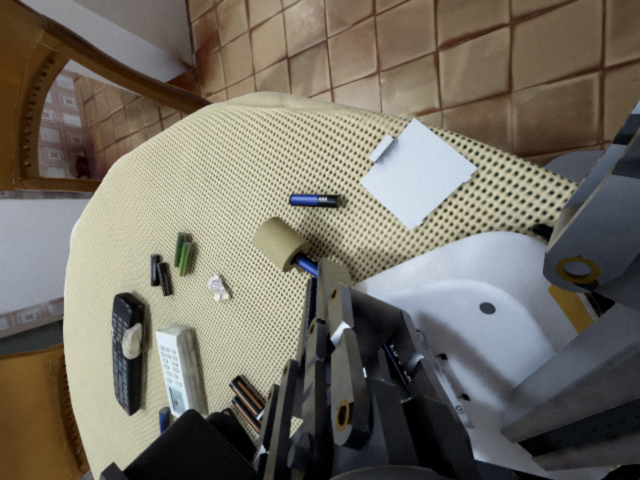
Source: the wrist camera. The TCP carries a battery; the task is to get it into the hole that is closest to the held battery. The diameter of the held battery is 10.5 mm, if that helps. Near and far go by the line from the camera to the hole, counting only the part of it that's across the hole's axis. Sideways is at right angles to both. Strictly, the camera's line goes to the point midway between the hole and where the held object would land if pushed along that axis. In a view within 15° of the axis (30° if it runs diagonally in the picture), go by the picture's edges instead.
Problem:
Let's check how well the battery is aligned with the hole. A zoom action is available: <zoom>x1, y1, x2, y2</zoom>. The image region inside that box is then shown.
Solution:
<zoom>250, 200, 350, 300</zoom>
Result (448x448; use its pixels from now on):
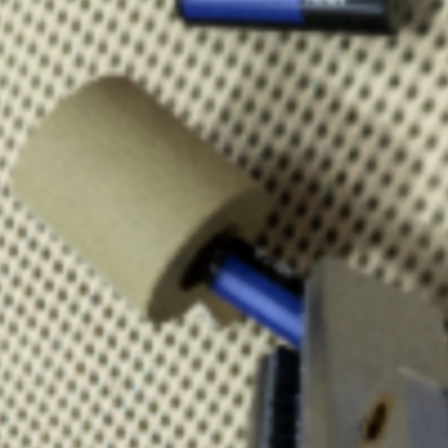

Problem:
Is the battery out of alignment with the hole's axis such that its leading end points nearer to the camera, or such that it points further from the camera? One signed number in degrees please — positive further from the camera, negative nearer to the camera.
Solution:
-4

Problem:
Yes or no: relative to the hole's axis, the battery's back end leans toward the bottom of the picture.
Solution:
No

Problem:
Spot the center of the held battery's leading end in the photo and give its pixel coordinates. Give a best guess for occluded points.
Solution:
(220, 260)

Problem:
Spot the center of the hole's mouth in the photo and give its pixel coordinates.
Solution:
(210, 257)

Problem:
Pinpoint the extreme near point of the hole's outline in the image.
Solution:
(200, 248)

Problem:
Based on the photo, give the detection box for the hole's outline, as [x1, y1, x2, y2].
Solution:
[179, 224, 240, 290]

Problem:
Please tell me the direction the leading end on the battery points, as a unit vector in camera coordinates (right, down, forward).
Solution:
[-0.83, -0.52, 0.20]

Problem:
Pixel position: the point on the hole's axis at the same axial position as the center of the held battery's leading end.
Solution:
(217, 263)
